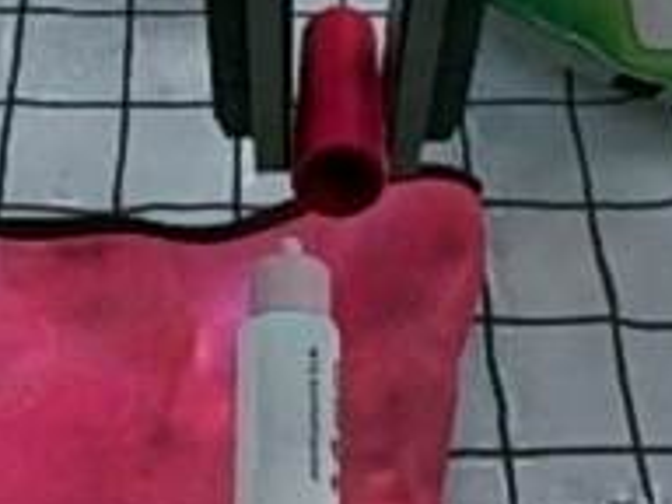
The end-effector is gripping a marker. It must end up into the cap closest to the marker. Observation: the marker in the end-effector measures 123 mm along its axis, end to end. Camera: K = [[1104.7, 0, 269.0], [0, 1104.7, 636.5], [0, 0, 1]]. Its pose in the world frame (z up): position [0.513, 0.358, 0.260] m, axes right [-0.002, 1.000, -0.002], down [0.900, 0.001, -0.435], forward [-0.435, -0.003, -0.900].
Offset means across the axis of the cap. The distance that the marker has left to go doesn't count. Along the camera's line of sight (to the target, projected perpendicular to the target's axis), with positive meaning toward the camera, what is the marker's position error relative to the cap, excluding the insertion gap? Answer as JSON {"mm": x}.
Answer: {"mm": 9}

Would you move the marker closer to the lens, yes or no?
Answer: No

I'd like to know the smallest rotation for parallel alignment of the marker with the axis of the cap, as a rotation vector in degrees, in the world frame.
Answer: [0, -16, -1]

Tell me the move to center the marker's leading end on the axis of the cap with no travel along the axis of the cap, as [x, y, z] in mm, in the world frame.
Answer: [0.2, 8.2, -8.4]

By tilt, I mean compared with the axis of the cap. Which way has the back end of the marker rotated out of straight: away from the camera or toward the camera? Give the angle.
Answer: Away from the camera, 15.6°

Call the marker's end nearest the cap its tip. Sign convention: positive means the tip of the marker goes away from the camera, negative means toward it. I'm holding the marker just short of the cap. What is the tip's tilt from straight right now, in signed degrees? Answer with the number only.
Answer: -15.6

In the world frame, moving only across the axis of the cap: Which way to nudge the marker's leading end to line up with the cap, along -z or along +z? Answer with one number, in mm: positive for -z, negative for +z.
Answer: 8

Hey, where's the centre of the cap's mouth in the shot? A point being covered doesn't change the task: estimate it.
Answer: [338, 183]

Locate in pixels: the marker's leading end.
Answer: [288, 238]

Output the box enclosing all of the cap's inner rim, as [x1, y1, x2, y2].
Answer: [297, 149, 380, 215]

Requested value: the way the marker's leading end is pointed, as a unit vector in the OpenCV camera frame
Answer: [0.01, -0.98, 0.17]

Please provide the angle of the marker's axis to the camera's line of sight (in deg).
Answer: 60.1°

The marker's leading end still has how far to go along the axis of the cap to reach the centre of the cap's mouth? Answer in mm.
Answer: 21 mm

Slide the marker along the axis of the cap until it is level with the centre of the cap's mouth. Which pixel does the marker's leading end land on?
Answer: [290, 140]

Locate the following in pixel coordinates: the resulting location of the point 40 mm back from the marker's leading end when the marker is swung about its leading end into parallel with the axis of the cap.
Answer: [283, 455]
